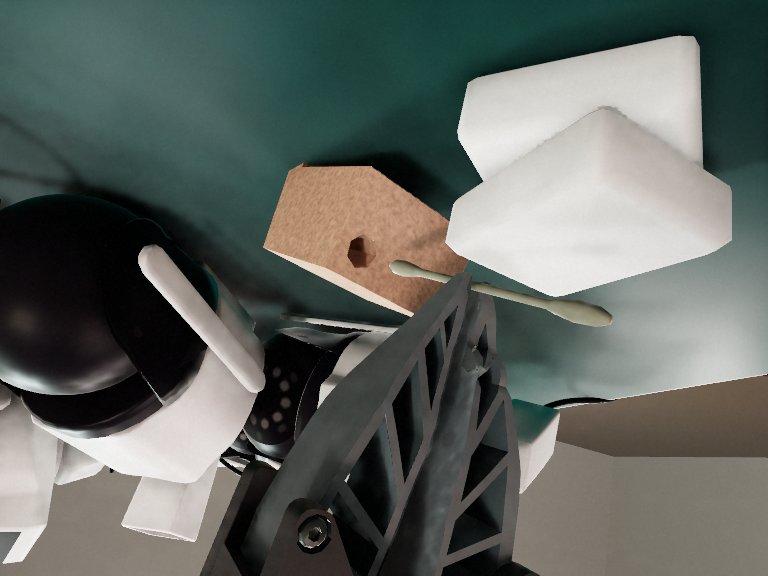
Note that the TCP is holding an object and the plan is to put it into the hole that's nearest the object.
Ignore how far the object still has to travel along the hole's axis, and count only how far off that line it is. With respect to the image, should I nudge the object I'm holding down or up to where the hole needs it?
up

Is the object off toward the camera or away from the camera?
away from the camera

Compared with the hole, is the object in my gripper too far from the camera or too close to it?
It's too far from the camera.
